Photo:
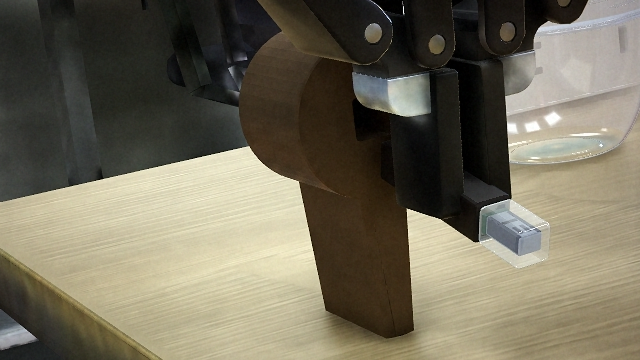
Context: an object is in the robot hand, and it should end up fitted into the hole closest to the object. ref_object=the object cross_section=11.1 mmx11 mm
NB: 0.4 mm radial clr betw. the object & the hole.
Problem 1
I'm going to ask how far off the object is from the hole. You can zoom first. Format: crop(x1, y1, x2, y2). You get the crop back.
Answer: crop(310, 50, 540, 280)
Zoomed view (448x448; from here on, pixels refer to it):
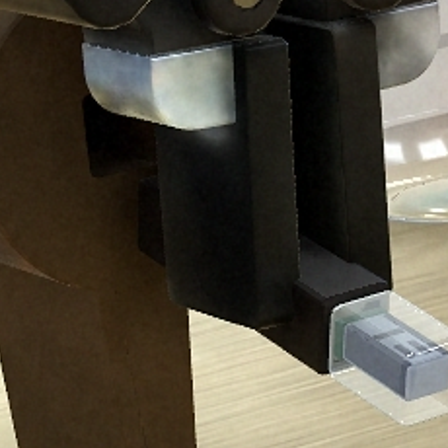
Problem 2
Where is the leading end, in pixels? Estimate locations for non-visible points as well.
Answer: (167, 205)
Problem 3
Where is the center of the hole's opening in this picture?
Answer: (123, 129)
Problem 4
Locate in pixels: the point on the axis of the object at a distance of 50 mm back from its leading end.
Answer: (384, 348)
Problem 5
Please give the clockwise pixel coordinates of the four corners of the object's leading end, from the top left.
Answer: (134, 177), (200, 160), (199, 231), (134, 250)
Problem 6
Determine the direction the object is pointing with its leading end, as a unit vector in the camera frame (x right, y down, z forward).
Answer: [-0.52, -0.37, 0.77]
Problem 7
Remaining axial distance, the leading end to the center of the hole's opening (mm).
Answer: 5.2 mm
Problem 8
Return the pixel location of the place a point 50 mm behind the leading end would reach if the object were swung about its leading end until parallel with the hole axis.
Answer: (362, 256)
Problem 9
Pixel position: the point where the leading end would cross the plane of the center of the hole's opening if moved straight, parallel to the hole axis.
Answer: (149, 200)
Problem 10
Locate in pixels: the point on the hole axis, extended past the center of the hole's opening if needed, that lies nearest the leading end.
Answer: (140, 133)
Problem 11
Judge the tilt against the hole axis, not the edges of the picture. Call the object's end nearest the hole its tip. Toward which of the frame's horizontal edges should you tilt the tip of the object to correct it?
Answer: Toward the bottom edge
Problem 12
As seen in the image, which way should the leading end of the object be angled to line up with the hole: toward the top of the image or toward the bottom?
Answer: bottom
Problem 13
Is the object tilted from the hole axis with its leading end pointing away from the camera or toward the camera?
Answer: toward
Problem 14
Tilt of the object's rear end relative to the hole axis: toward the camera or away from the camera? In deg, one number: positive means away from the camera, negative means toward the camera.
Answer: 9
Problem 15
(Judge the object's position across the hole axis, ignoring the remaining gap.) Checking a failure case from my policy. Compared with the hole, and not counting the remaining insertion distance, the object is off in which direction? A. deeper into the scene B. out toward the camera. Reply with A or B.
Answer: A
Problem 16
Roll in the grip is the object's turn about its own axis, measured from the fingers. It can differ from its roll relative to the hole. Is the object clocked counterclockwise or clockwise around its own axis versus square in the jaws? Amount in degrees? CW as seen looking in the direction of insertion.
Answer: counterclockwise, 2°
